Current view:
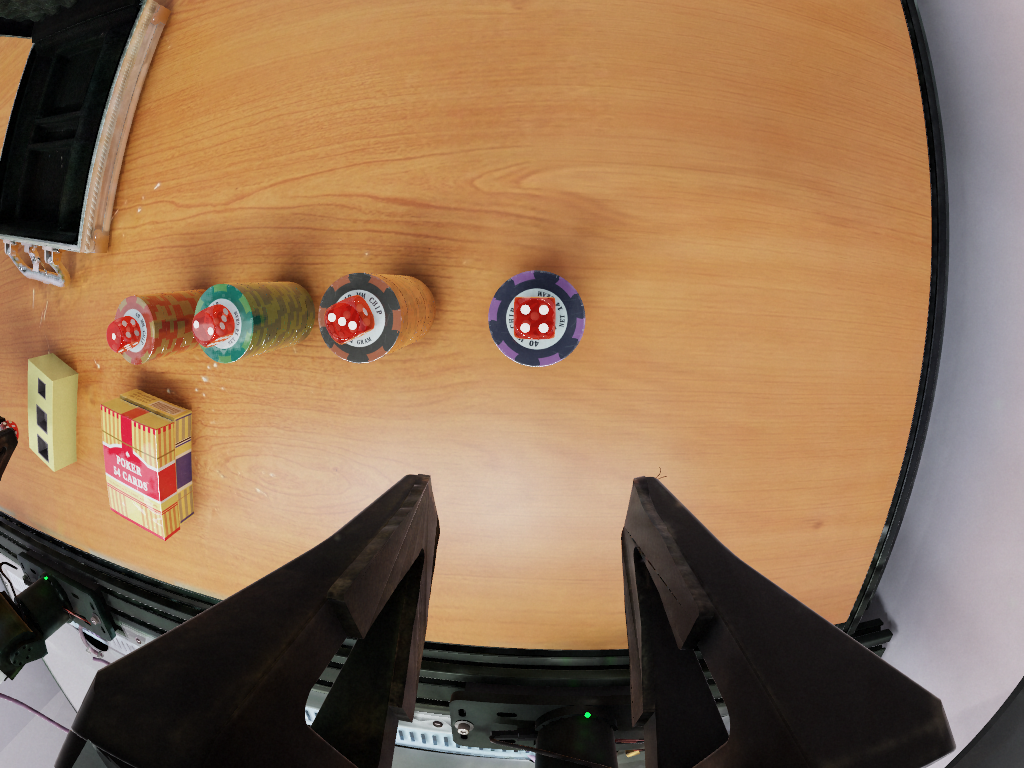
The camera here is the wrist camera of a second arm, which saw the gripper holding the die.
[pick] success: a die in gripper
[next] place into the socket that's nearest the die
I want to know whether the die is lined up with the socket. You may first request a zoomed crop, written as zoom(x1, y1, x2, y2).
zoom(0, 360, 100, 460)
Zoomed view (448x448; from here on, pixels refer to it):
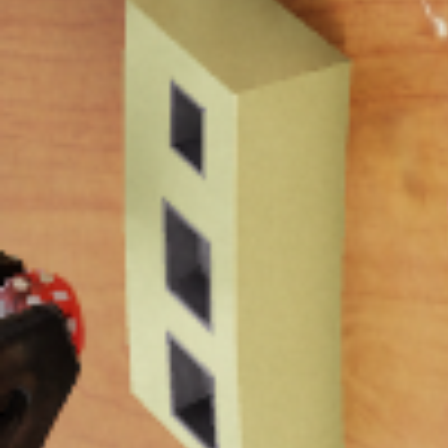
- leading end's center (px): (68,318)
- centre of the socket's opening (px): (187,266)
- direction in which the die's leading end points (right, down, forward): [0.02, -0.11, 0.99]
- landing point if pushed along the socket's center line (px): (186,273)
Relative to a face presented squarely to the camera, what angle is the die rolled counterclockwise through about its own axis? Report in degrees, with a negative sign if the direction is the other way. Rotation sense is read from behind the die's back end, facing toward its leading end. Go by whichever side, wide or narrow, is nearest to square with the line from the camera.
-33.9
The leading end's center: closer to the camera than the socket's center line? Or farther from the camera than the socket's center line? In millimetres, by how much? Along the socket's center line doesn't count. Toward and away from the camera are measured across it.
Can't tell exactly from this view: somewhere between 4.0 mm closer and 7.0 mm farther. A closer look or another angle would help.
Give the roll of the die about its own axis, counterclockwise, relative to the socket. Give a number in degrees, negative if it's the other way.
-2.0
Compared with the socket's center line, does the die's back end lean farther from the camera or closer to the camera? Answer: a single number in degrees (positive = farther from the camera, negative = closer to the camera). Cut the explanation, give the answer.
-3.1
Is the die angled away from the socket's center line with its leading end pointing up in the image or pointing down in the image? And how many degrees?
down, 5.8°
